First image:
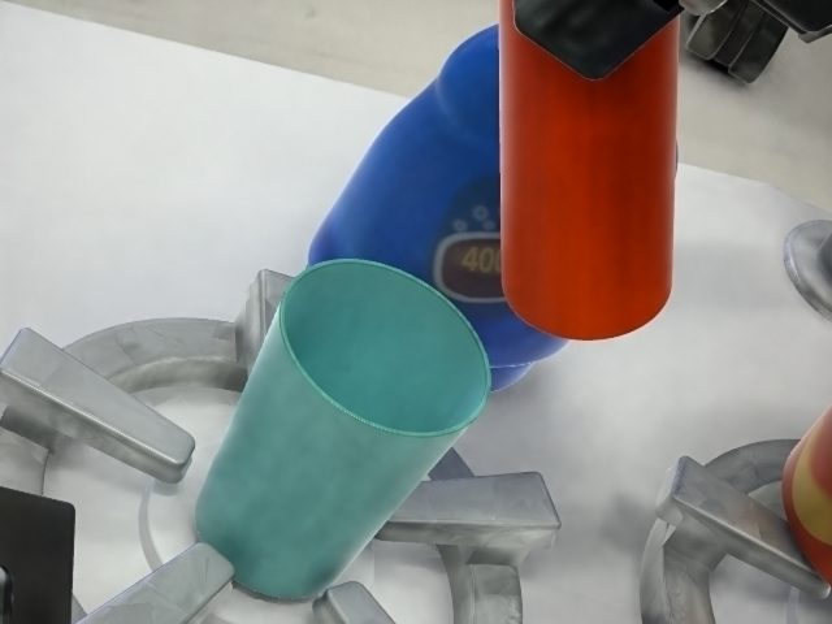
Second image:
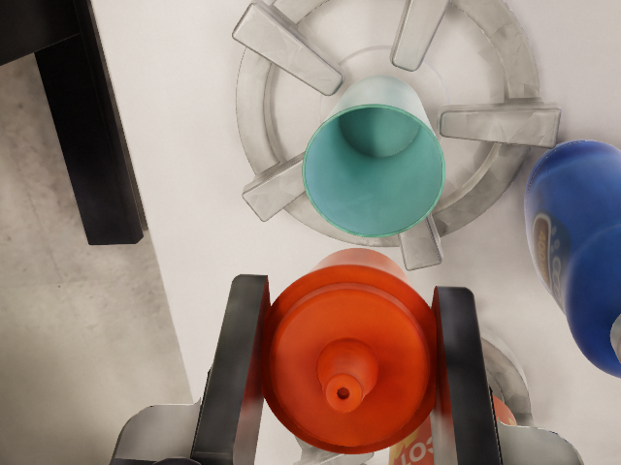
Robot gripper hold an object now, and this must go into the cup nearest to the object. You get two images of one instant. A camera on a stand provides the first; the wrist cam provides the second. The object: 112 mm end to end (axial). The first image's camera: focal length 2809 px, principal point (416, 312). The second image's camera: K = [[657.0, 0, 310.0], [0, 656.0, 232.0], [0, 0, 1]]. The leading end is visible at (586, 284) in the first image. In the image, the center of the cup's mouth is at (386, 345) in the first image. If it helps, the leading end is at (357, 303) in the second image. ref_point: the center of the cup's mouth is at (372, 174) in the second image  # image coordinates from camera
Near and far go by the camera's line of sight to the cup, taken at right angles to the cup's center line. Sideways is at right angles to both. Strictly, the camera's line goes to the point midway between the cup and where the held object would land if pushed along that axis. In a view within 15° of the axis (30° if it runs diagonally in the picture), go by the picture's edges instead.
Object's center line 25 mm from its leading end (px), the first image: (587, 192)
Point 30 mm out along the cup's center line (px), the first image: (444, 251)
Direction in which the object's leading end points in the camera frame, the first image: [0.04, 0.72, 0.69]
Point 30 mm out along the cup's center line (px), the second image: (368, 210)
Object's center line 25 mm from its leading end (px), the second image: (355, 314)
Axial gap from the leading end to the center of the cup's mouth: 3.50 cm
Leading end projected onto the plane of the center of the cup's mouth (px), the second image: (363, 251)
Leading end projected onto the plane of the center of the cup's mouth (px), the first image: (514, 391)
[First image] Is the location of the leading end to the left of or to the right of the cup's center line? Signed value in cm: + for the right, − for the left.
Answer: 2.81
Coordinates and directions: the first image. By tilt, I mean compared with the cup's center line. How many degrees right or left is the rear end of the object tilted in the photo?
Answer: 24° left.
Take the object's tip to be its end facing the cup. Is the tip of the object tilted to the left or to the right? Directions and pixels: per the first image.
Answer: The tip is tilted to the right.
